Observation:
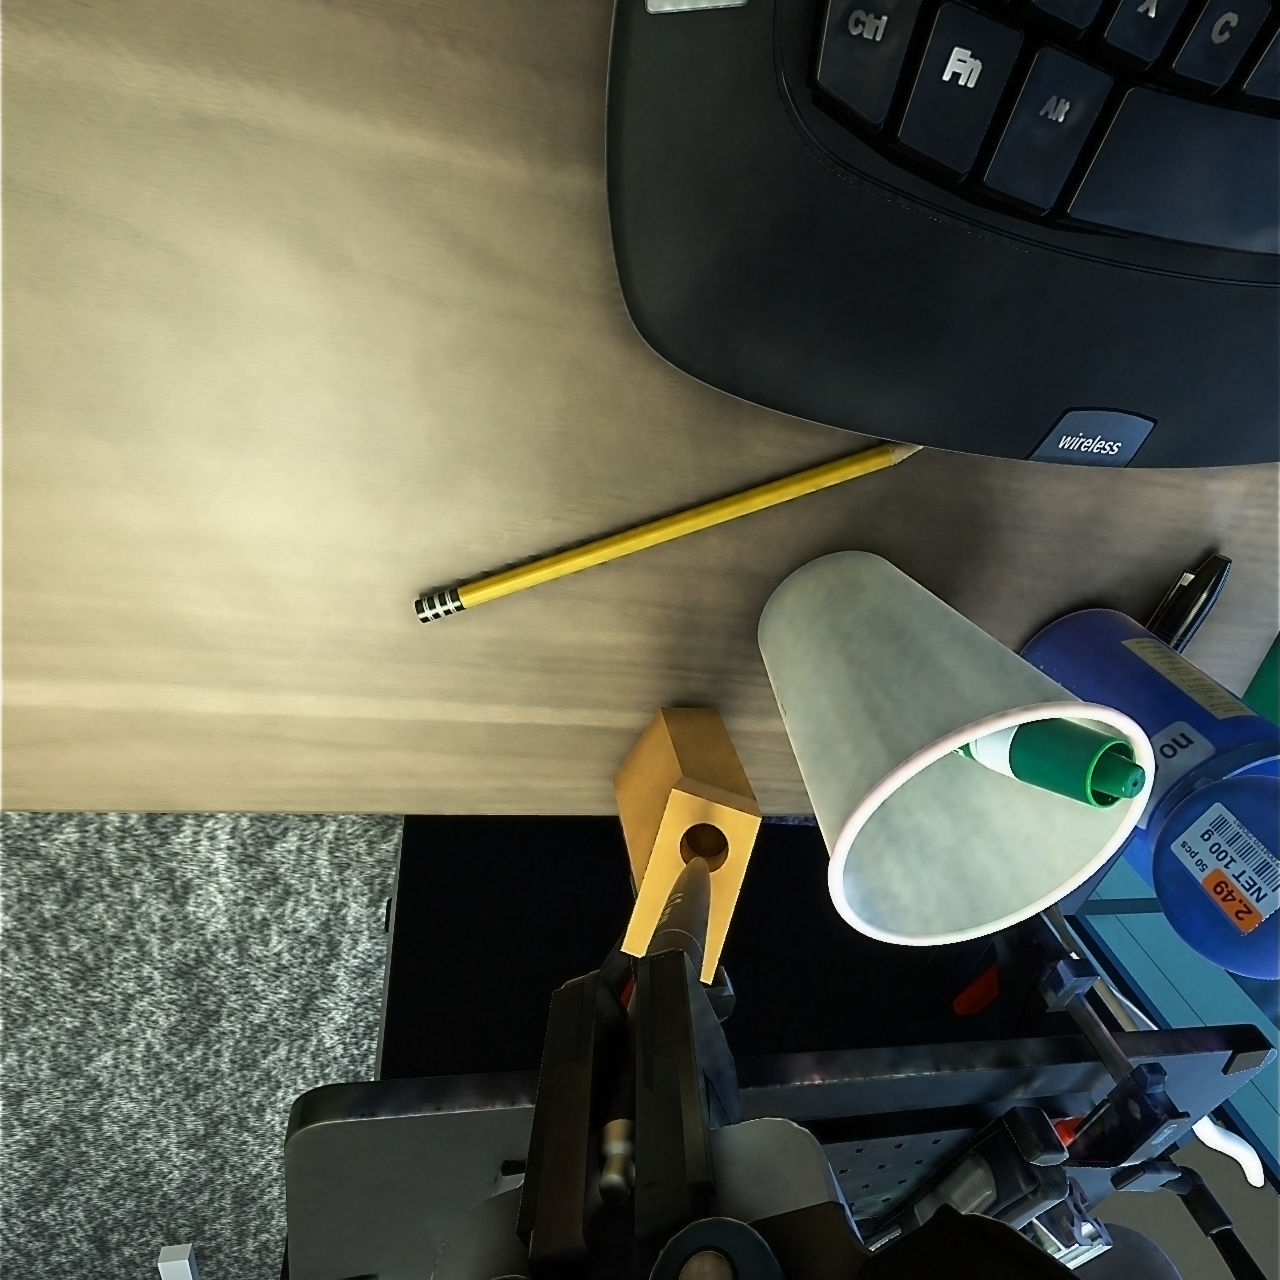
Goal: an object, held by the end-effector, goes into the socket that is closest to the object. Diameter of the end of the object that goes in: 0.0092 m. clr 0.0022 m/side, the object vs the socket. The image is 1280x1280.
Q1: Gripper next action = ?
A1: Tilt the object's rear end 3° toward the top of the picture, pivoting on its leading end. Shift the object 4.7 mm toward the top of the picture. Then guide it straight in.
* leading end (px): (698, 866)
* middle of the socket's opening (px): (704, 848)
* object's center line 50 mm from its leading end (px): (683, 923)
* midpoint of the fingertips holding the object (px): (643, 1012)
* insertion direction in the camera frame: [0.12, 0.11, 0.99]
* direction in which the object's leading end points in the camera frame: [0.14, 0.05, 0.99]
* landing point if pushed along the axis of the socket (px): (698, 865)
